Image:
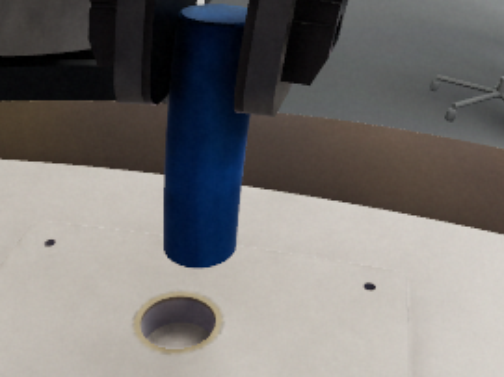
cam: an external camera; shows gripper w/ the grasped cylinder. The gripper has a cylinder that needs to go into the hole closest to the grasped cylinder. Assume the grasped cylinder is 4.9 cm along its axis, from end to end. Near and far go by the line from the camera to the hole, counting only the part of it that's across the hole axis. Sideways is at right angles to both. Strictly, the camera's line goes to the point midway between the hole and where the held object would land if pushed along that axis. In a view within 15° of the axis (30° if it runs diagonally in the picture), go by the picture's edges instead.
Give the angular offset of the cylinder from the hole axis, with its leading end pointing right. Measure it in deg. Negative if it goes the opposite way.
+1

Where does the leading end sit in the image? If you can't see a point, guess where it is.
x=199, y=247

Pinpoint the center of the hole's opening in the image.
x=177, y=320

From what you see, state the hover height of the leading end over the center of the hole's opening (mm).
20.2 mm

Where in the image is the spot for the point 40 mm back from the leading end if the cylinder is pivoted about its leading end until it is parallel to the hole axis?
x=217, y=61

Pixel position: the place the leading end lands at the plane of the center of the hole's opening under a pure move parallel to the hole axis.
x=198, y=321

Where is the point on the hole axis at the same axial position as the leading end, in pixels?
x=176, y=246
